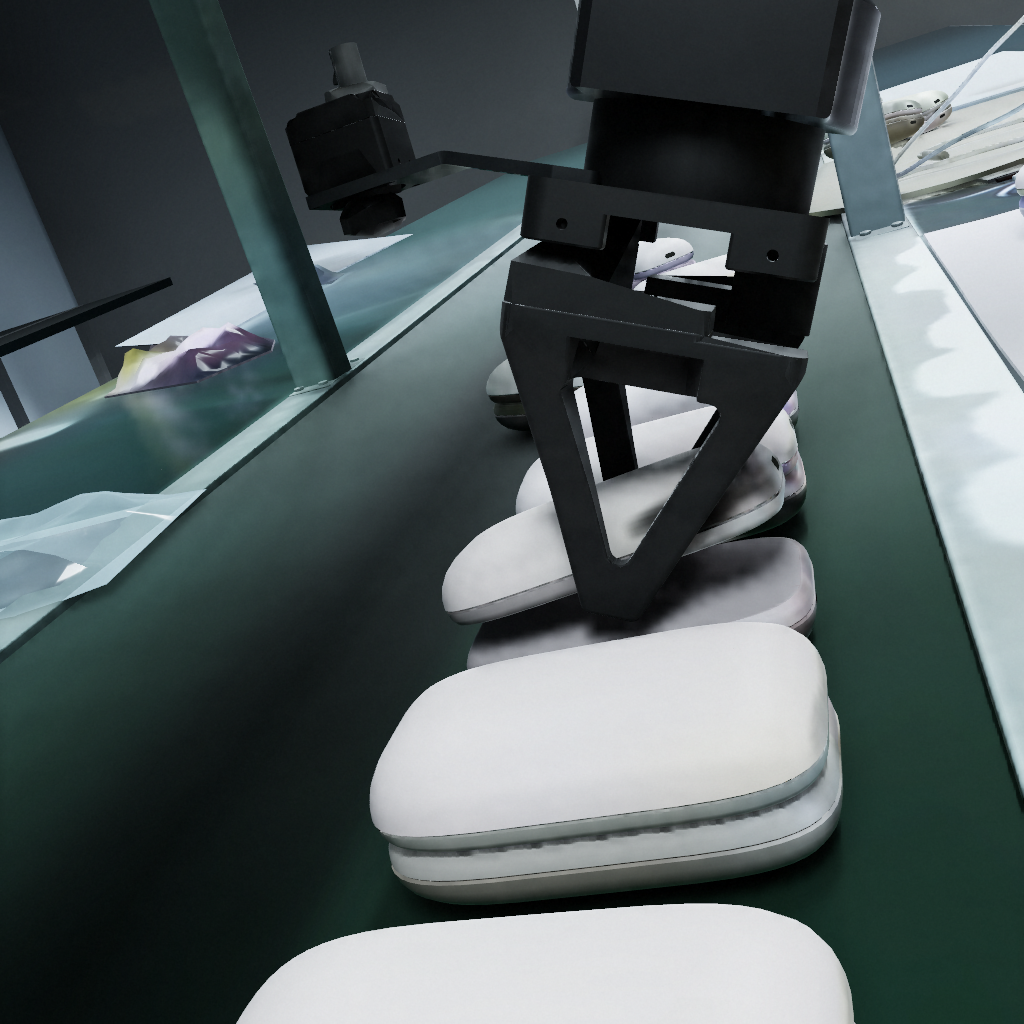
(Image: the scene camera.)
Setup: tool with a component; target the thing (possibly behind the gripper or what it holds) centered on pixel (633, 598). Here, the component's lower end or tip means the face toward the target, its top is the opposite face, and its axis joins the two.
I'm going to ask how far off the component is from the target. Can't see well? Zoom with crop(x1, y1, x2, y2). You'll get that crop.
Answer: crop(380, 270, 1010, 900)
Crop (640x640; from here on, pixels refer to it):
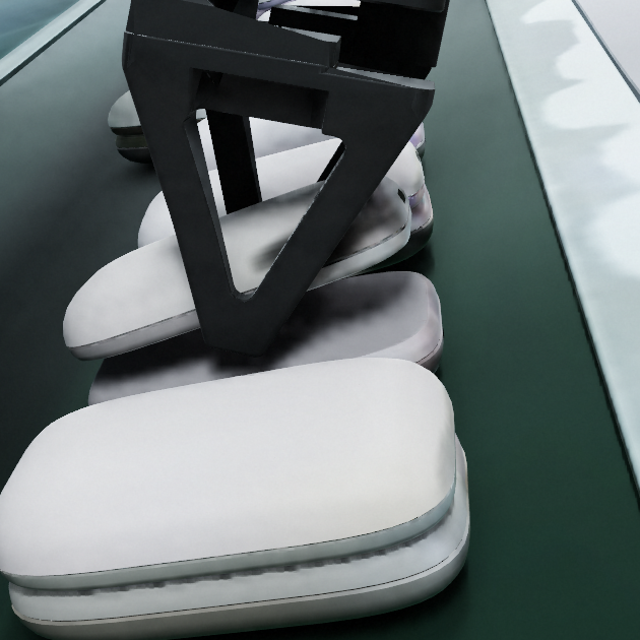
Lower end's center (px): (244, 289)
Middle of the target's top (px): (257, 333)
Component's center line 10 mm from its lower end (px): (230, 255)
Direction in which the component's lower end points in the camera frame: [0.39, 0.91, 0.13]
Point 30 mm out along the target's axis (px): (226, 232)
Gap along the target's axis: 12.3 mm
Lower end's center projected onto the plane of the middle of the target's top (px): (257, 329)
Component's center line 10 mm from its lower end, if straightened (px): (234, 255)

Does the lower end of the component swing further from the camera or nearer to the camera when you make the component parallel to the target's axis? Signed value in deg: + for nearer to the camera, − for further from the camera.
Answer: -9

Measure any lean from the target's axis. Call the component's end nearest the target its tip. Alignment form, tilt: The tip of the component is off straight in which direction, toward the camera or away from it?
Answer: The tip is off straight by 9° toward the camera.

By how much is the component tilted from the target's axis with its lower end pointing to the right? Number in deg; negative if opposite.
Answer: 5

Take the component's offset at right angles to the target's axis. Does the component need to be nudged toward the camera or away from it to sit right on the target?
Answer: Toward it

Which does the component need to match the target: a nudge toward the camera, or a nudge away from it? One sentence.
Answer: It needs a nudge toward the camera.
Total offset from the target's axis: 2.7 mm
